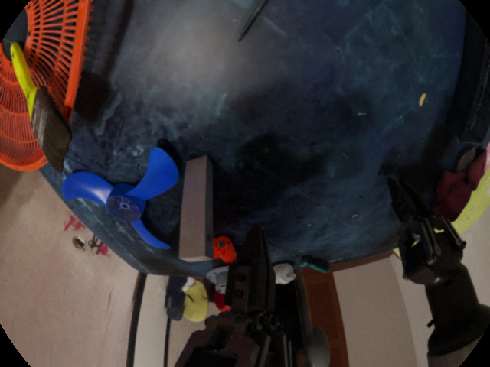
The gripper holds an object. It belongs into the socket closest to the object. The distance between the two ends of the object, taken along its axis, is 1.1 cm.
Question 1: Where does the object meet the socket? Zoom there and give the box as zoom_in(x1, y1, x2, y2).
zoom_in(170, 190, 270, 290)
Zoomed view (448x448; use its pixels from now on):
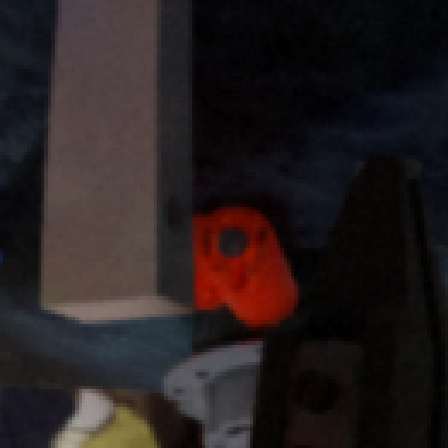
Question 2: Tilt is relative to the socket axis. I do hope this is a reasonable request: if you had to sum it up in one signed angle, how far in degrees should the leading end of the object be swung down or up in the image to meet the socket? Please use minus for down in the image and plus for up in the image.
+5°
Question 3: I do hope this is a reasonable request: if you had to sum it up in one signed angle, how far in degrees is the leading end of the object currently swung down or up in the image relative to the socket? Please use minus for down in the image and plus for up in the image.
-5°
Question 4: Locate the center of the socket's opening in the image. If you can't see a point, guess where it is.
[173, 214]
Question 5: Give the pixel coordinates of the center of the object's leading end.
[357, 183]
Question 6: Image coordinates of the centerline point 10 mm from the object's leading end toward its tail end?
[415, 167]
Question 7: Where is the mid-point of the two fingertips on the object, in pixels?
[391, 150]
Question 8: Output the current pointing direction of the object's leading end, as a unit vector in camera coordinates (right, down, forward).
[-0.93, 0.31, 0.18]
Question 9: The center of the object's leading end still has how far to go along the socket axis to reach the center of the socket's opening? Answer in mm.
34.3 mm
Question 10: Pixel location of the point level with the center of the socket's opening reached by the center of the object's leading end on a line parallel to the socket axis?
[170, 215]
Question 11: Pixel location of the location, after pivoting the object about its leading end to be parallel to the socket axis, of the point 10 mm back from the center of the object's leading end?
[416, 172]
